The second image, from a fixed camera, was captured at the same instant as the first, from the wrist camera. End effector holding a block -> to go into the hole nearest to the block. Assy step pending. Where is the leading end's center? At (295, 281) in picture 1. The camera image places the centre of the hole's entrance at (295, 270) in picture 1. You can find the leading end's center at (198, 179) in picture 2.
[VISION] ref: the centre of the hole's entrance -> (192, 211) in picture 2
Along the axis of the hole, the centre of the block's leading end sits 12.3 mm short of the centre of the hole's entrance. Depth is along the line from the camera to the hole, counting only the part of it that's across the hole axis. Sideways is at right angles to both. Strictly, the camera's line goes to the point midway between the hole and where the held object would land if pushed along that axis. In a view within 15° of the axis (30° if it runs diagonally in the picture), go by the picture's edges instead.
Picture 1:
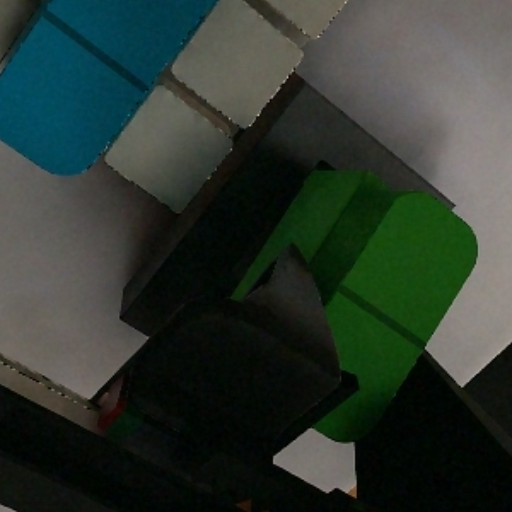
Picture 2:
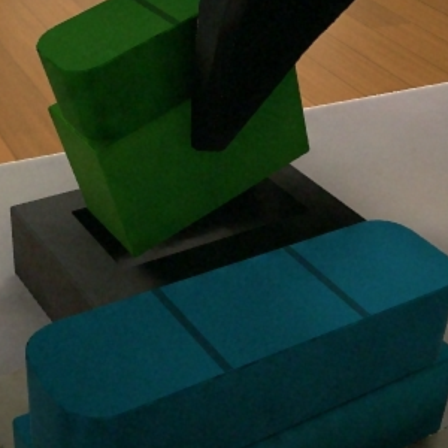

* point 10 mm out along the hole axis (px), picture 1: (300, 283)
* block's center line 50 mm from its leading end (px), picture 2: (157, 33)
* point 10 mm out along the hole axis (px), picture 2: (194, 182)
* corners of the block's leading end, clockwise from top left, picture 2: (87, 208), (253, 111), (311, 150), (135, 258)
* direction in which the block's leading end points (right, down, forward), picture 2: [0.21, 0.72, 0.66]
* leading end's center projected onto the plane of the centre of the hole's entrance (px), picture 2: (196, 214)
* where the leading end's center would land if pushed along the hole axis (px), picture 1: (289, 266)

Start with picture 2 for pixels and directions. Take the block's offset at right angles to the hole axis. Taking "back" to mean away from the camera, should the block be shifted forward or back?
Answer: back

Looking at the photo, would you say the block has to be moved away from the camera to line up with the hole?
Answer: Yes

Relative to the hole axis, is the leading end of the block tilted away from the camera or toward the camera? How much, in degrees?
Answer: away, 10°

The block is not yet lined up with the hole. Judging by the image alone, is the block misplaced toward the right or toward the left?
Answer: Toward the right

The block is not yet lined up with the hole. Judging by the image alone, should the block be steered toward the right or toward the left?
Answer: Toward the left

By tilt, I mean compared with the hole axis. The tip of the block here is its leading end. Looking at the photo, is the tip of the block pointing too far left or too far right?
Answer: It's pointing too far right.
